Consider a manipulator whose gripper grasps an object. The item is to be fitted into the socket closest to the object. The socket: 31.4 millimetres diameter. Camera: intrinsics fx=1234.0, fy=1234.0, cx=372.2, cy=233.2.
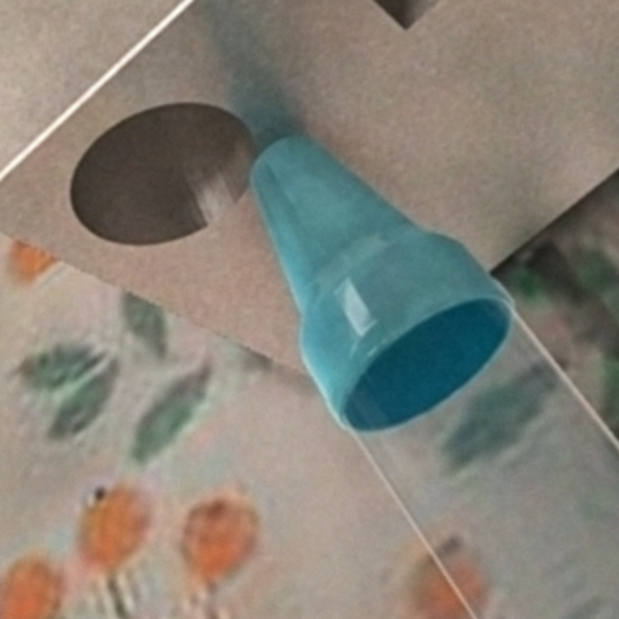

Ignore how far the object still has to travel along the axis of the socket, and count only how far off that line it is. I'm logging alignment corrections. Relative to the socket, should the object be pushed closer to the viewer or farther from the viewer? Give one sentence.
It should be pushed closer to the viewer.
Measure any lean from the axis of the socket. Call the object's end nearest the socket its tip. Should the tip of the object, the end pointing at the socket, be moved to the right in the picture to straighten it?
Yes
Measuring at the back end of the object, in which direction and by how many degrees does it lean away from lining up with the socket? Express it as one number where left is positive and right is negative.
-7°
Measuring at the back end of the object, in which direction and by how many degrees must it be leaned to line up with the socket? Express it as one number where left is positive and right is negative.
+7°
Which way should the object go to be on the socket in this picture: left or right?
left
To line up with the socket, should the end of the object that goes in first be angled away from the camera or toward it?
away
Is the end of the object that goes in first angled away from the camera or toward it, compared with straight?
toward
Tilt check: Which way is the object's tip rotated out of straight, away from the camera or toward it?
The tip is rotated 6° toward the camera.
